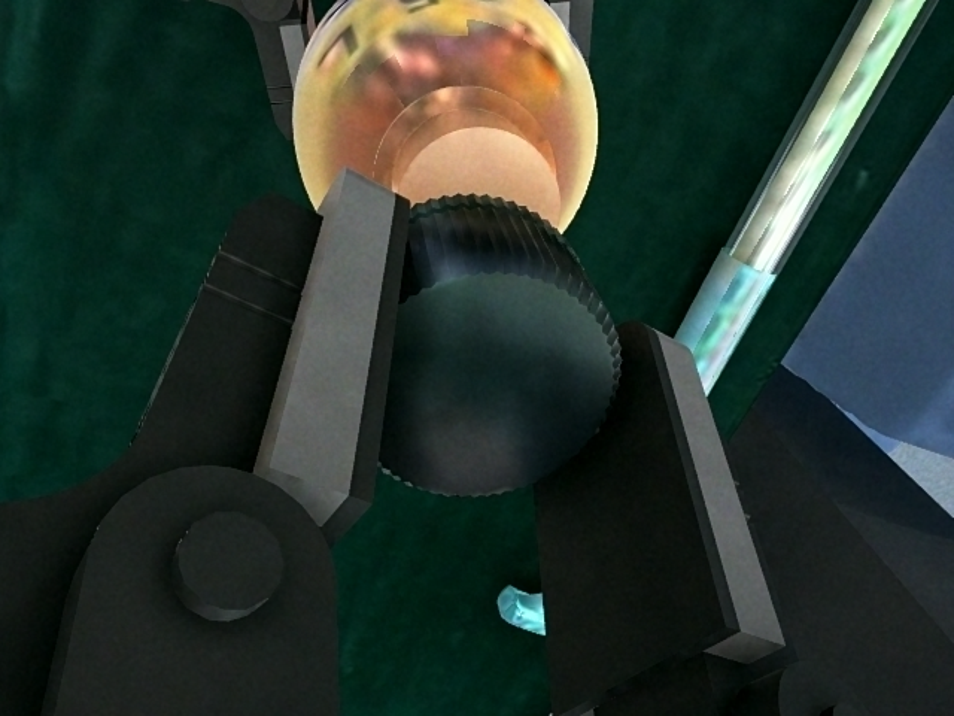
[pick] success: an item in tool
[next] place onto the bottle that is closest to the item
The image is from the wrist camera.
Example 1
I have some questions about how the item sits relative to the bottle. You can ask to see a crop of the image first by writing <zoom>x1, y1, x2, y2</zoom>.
<zoom>220, 0, 720, 500</zoom>
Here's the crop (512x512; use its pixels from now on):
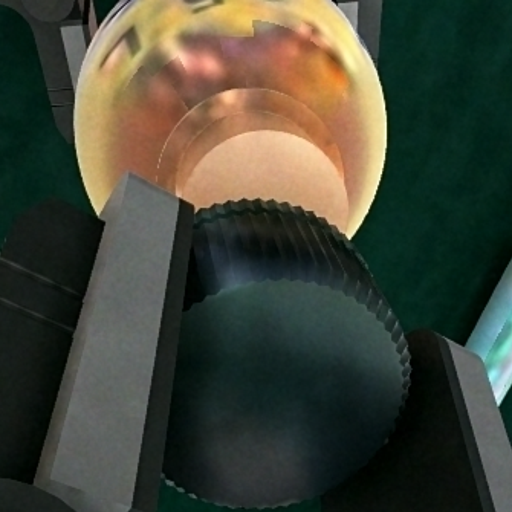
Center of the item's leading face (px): (248, 323)
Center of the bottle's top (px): (264, 219)
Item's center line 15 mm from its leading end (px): (267, 393)
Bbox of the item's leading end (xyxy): [118, 197, 374, 427]
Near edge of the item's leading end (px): (206, 205)
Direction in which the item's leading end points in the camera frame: [-0.14, -0.51, 0.85]
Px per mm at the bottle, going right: 7.0
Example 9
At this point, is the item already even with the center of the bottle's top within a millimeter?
No
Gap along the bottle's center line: 25 mm
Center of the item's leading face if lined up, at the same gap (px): (293, 286)
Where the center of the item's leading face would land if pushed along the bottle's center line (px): (229, 249)
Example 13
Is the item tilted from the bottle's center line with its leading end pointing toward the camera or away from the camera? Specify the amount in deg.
Toward, 3 degrees
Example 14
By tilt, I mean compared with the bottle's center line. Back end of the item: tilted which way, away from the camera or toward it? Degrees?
Away from the camera, 3°
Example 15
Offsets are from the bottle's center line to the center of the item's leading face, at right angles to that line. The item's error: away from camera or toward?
Away from the camera.
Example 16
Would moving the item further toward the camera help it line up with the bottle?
Yes
